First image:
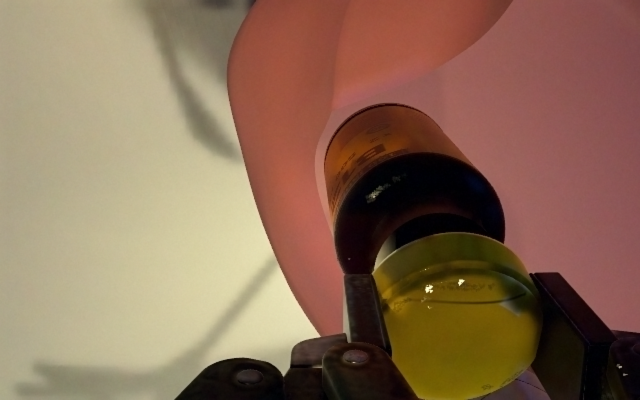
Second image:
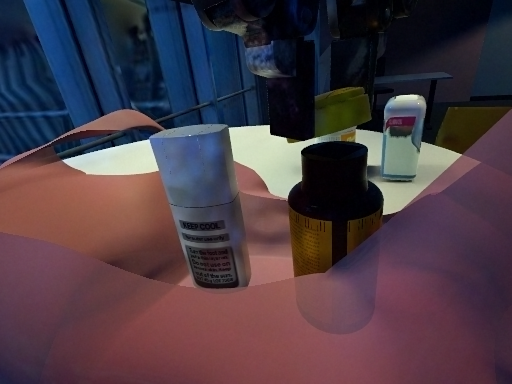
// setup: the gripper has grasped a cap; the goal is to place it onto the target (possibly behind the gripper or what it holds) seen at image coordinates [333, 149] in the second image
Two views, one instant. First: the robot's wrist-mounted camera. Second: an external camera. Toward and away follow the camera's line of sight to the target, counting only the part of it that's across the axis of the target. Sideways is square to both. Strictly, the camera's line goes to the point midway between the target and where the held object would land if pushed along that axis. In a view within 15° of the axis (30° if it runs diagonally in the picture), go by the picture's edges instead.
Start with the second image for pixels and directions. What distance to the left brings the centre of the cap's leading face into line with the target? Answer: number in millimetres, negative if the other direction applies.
-2.6
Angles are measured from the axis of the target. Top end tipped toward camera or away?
away
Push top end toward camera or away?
toward
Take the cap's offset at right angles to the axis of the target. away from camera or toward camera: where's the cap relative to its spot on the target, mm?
away from camera, 1.4 mm
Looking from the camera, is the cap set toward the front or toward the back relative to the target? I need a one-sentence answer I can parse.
It is set toward the back.
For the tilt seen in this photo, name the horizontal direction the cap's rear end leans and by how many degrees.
Left, 13°
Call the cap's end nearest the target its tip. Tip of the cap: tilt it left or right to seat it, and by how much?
Left by 13°
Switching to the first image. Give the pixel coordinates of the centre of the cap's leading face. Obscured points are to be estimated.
(445, 299)
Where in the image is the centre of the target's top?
(437, 272)
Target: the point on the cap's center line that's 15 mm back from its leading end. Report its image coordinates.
(458, 345)
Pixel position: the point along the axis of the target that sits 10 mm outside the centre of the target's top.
(445, 290)
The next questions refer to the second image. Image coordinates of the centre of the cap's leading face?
(327, 131)
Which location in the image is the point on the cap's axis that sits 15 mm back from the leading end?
(320, 100)
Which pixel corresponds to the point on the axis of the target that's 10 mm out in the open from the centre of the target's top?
(333, 129)
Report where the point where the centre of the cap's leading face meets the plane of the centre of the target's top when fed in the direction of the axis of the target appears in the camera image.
(327, 149)
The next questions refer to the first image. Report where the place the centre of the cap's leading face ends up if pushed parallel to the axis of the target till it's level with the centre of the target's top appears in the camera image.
(438, 283)
